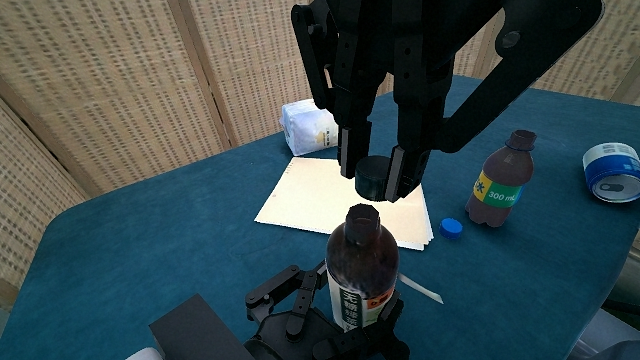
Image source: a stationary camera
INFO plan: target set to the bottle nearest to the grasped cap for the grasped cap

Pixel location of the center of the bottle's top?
(363, 214)
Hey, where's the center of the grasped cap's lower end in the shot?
(375, 187)
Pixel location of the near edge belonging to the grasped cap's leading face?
(375, 202)
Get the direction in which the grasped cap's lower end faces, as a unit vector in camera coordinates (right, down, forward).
[0.06, 0.79, 0.61]
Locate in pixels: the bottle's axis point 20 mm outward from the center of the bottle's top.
(364, 194)
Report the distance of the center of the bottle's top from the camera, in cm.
18.3 cm
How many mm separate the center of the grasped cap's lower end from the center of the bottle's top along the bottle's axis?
22.7 mm
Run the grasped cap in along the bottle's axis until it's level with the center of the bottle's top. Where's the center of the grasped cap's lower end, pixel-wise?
(373, 210)
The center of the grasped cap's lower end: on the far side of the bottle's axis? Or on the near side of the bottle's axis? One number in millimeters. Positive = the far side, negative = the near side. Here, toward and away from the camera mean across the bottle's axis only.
5.1
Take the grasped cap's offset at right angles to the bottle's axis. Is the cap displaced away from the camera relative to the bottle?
Yes
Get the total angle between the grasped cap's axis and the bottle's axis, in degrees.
1 degree
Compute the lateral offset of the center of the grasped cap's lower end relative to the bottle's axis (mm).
9.4 mm
